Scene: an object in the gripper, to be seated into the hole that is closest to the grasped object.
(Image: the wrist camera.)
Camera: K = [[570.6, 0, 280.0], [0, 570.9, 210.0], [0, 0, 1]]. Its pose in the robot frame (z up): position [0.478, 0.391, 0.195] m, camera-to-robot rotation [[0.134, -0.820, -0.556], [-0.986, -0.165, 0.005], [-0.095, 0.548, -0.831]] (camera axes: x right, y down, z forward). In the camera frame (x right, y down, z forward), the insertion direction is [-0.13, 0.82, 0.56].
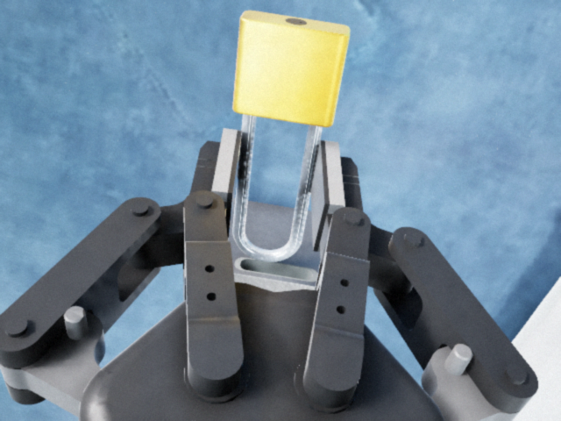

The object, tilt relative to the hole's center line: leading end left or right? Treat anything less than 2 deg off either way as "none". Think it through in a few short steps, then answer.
Leading end at (263, 260)
50 mm back along its center line: (278, 155)
If it were straight, that would be at (279, 156)
The difference has a component of 1.8 px left
At about 2.69 px/mm, that's 1.8 / 2.69 = 0.7 mm
Its back end leans asin(0.7 / 50) = 1° that way, so its leading end points right
Final answer: none
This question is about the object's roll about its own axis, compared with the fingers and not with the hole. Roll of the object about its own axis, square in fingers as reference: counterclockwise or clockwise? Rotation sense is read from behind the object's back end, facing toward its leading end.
Clockwise
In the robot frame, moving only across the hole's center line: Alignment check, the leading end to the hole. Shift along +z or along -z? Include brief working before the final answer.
Move right ≈ 5.8 mm, along [0.00, -1.00, -0.01]
Move to the far side ≈ -1.8 mm, along [0.00, 0.01, -1.00]
z: 5.8 × -0.01 + -1.8 × -1.0 = 1.7 mm
Final answer: +z
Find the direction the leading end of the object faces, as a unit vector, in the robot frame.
[-1.00, -0.01, 0.01]
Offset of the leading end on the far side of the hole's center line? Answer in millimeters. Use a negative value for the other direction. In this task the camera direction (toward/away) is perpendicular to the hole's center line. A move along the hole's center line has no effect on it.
+1.8
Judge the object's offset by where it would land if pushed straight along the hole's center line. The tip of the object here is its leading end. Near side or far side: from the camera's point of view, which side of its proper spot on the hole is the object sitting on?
Far side
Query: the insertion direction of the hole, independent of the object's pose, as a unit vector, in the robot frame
[-1.00, 0.00, 0.00]
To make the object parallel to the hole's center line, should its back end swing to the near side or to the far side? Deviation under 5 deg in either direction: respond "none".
none
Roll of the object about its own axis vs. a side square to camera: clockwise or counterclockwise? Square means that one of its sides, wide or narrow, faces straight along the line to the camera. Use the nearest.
Clockwise
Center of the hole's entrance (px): (276, 269)
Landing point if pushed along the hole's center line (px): (263, 264)
